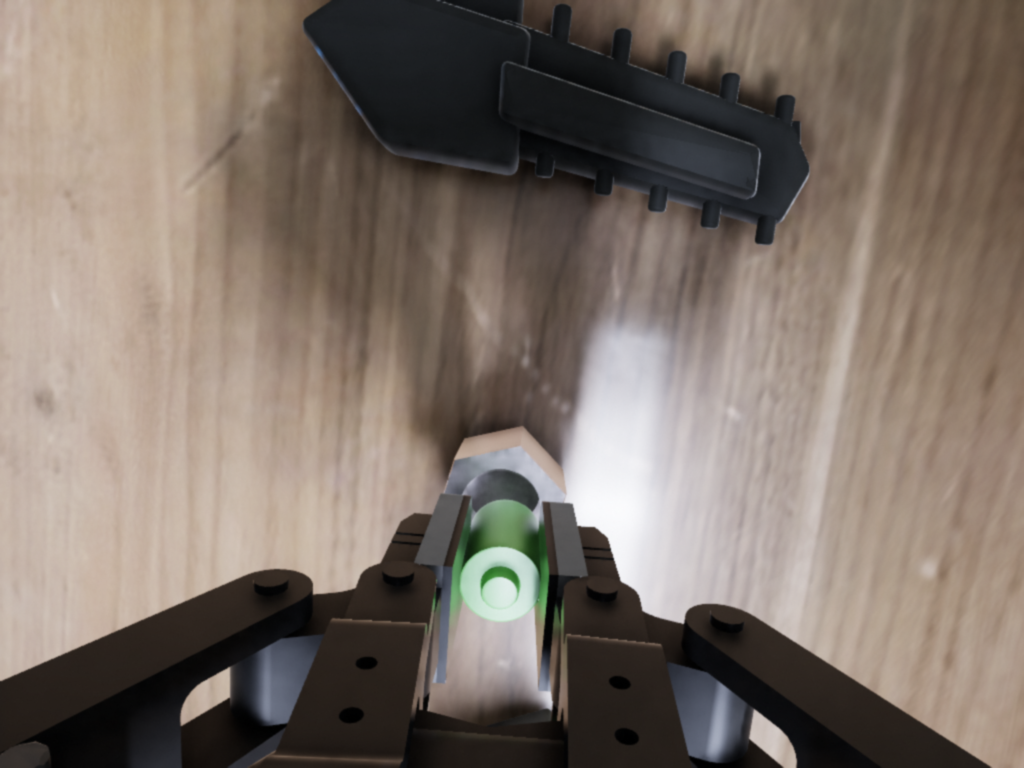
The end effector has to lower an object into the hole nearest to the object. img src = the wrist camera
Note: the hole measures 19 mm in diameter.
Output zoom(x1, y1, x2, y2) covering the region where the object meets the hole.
zoom(390, 420, 610, 640)
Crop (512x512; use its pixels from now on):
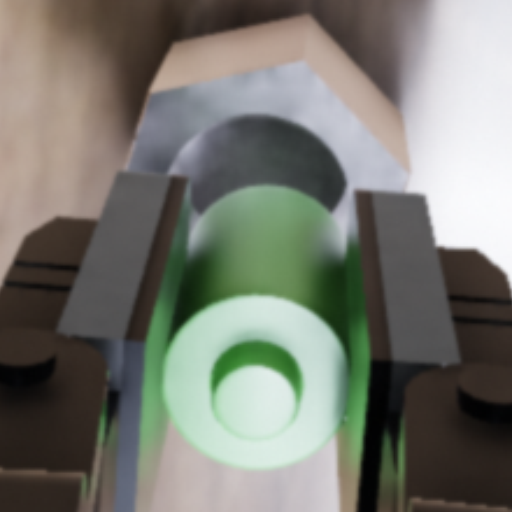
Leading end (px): (268, 260)
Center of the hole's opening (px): (256, 205)
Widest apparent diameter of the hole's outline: 189 px
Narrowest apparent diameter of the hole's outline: 181 px
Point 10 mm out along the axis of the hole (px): (251, 236)
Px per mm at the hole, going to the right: 9.9
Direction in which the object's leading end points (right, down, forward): [0.03, -0.22, 0.98]
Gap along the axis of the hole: 3.9 mm
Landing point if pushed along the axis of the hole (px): (269, 248)
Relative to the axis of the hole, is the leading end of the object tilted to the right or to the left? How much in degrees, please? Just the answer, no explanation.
Left, 1 deg
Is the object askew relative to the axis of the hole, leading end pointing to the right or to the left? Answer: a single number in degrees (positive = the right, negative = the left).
-1
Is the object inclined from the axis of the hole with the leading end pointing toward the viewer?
Yes
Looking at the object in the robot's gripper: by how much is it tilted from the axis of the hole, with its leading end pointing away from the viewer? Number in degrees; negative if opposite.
-6
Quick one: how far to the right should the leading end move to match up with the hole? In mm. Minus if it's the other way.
-2.0
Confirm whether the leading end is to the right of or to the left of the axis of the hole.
Right
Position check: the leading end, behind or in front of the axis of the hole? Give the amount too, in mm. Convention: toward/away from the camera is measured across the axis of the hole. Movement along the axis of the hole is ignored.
Behind, 4.1 mm
